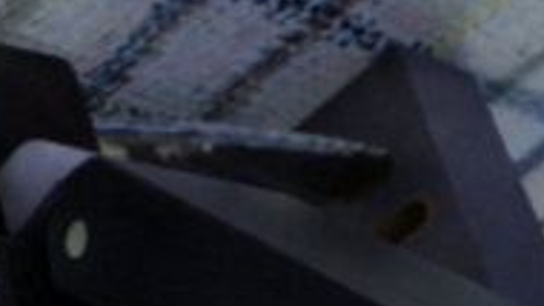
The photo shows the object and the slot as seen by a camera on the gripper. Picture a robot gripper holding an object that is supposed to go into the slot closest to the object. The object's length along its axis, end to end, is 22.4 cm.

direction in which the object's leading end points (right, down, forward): [0.78, 0.13, 0.62]
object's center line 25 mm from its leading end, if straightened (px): (284, 150)
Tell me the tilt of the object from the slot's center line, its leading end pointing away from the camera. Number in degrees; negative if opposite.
8
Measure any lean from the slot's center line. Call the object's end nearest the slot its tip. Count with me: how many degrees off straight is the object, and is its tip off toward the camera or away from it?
8 degrees, away from the camera.
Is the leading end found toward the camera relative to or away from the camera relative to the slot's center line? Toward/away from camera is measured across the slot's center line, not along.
away
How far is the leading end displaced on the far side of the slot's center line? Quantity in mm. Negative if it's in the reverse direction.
6.2
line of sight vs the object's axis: 37°
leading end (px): (374, 181)
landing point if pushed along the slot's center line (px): (380, 183)
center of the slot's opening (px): (388, 233)
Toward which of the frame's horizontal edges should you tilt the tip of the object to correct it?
Toward the bottom edge
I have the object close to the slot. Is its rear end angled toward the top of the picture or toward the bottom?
Bottom
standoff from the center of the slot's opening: 1.9 mm
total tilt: 11°
